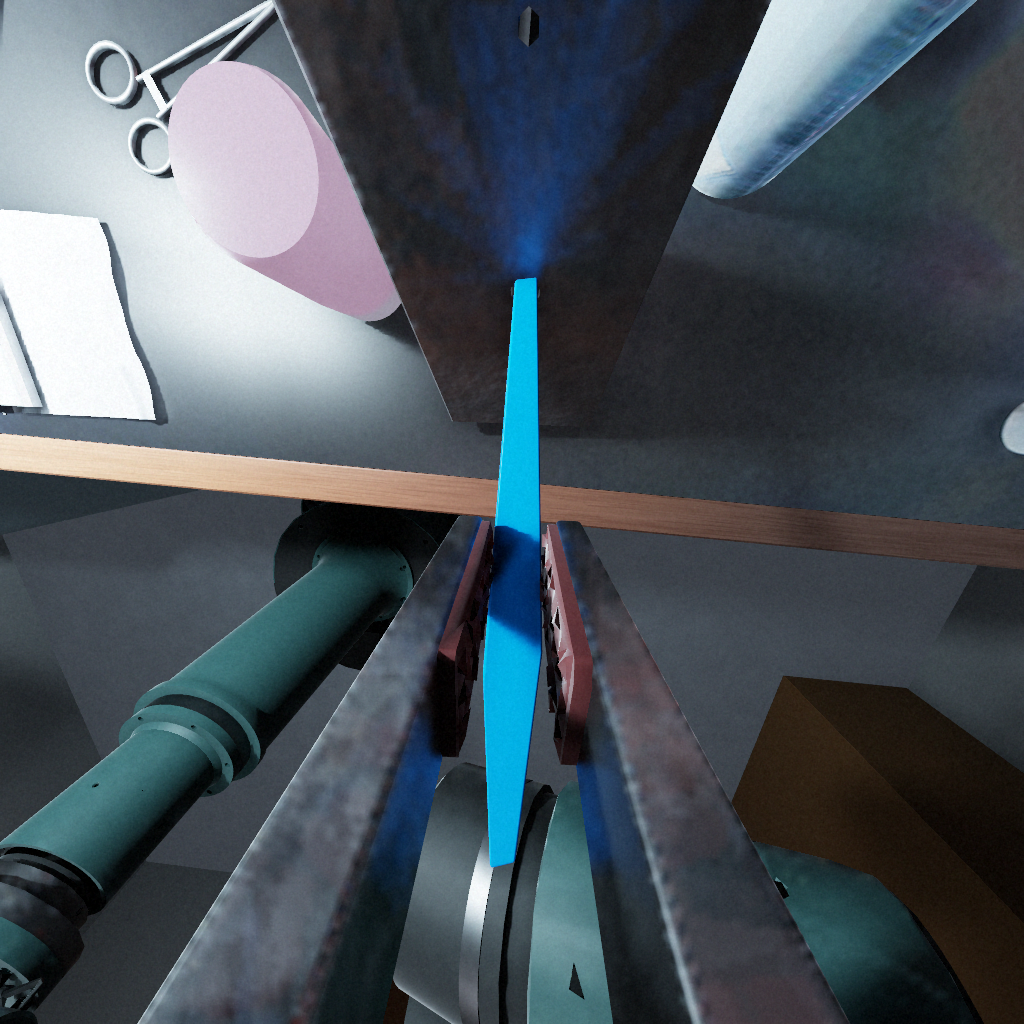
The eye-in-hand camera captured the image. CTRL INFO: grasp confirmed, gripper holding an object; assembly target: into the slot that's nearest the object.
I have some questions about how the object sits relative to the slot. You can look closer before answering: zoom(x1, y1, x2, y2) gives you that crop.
zoom(450, 210, 610, 370)
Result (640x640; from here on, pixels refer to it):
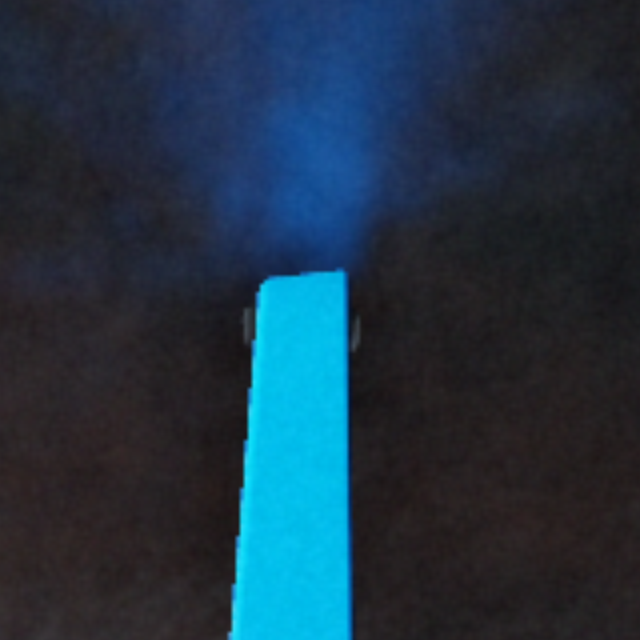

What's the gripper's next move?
Swing the object's rear end 5° nearer to the camera, pivoting on its leading end. Roll it 3° anticlockwise, as seen from its rear end. Shift the object 5.0 mm further from the camera. Then slide it straight in.
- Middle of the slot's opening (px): [301, 329]
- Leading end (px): [305, 282]
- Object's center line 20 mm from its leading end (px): [295, 554]
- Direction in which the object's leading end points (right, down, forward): [0.04, -0.99, 0.13]
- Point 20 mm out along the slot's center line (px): [285, 569]
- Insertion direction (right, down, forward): [0.06, -0.97, 0.22]
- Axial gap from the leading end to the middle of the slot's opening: 1.6 mm
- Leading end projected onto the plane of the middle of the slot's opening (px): [306, 263]
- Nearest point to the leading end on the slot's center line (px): [300, 347]
